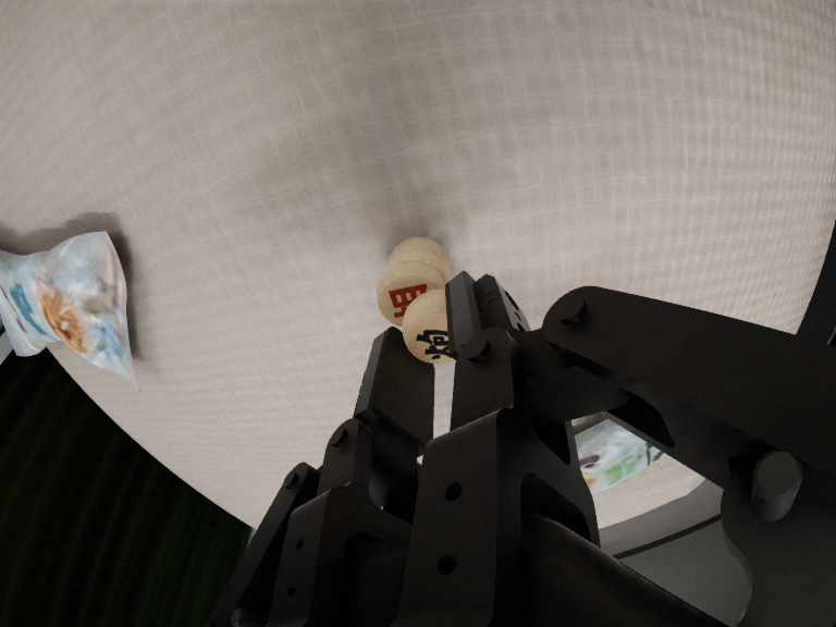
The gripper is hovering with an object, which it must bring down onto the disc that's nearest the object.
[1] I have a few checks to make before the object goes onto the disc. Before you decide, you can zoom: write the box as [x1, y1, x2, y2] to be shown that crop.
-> [350, 190, 580, 420]
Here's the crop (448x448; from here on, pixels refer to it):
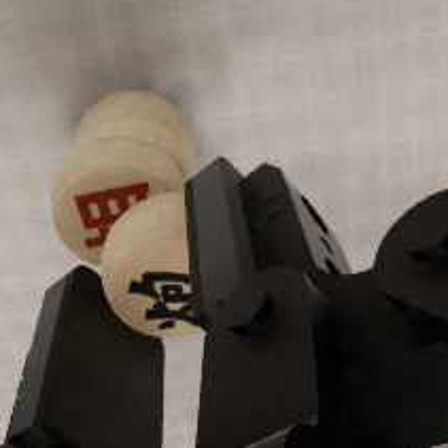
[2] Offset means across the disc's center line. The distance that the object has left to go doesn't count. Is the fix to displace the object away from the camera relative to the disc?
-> No
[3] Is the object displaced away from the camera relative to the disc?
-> Yes
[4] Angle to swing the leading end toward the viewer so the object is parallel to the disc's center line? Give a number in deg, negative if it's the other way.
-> -0.2
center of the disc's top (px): [118, 221]
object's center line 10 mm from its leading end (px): [180, 286]
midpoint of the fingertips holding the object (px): [173, 285]
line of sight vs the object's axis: 38.9°
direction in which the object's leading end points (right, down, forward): [-0.07, -0.61, 0.79]
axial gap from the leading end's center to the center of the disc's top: 6.3 mm
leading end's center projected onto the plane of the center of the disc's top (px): [171, 224]
